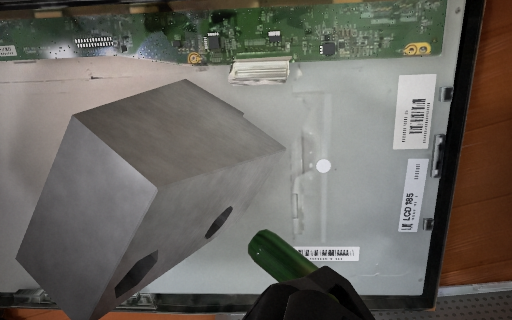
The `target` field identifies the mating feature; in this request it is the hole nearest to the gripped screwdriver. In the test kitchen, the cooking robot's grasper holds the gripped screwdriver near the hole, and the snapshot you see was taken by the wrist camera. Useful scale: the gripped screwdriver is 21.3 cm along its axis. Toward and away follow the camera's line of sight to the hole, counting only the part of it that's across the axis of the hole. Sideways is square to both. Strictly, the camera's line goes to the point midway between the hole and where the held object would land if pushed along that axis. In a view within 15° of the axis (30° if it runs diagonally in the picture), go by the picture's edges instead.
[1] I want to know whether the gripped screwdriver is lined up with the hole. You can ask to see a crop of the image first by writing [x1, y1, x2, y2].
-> [150, 160, 310, 320]
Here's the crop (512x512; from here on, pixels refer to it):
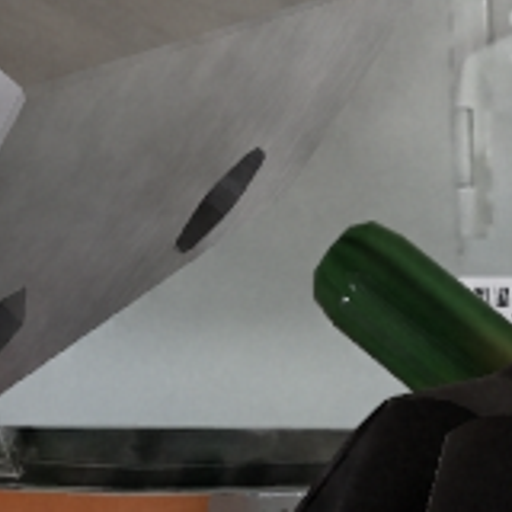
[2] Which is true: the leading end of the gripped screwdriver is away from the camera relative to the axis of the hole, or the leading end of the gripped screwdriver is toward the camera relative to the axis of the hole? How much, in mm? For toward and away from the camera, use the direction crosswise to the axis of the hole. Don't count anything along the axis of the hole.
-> Can't tell exactly from this view: probably between 5.0 mm toward and 5.0 mm away. I'd look again from closer, or from another side.
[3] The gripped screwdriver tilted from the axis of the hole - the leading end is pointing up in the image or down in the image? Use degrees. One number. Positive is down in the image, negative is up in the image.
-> 0
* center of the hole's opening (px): (221, 200)
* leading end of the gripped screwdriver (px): (329, 247)
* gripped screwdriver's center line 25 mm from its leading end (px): (455, 351)
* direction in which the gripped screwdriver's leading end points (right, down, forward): [-0.78, -0.59, 0.21]
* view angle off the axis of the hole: 78°
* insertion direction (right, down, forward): [-0.78, -0.58, 0.24]
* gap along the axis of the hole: 17.8 mm
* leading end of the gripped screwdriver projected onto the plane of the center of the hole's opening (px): (244, 177)
